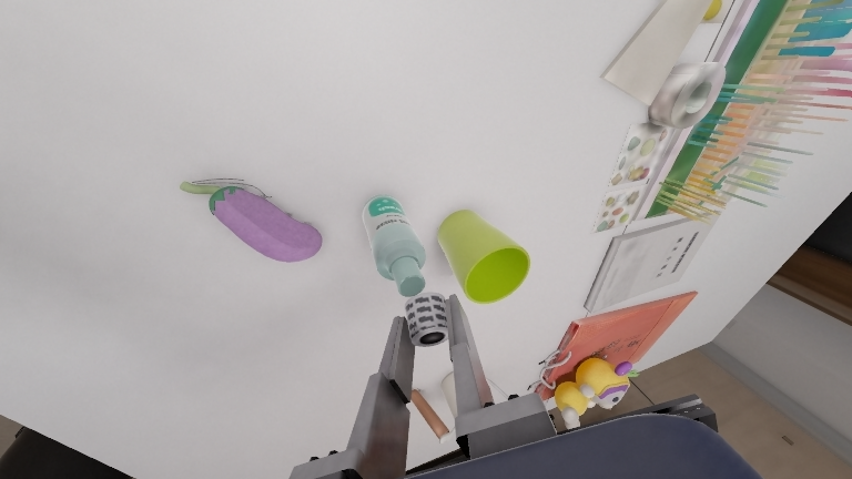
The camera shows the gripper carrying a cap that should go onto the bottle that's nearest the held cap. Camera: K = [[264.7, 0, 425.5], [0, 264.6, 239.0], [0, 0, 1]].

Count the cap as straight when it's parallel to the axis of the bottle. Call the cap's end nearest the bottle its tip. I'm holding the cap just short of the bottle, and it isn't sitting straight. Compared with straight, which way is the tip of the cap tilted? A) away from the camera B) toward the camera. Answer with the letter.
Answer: B

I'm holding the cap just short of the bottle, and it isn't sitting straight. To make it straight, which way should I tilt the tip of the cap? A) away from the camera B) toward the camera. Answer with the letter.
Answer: A
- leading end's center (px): (425,304)
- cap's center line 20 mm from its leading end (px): (431,333)
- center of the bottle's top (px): (411,286)
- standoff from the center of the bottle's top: 17.7 mm
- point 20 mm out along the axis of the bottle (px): (420,307)
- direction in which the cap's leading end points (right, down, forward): [-0.19, -0.70, 0.69]

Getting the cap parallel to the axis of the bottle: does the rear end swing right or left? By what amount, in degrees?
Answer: right, 9.3°

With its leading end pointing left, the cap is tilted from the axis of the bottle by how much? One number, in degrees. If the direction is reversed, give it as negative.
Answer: -9.3

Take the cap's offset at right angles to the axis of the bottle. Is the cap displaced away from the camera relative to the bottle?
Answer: Yes
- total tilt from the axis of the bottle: 13.2°
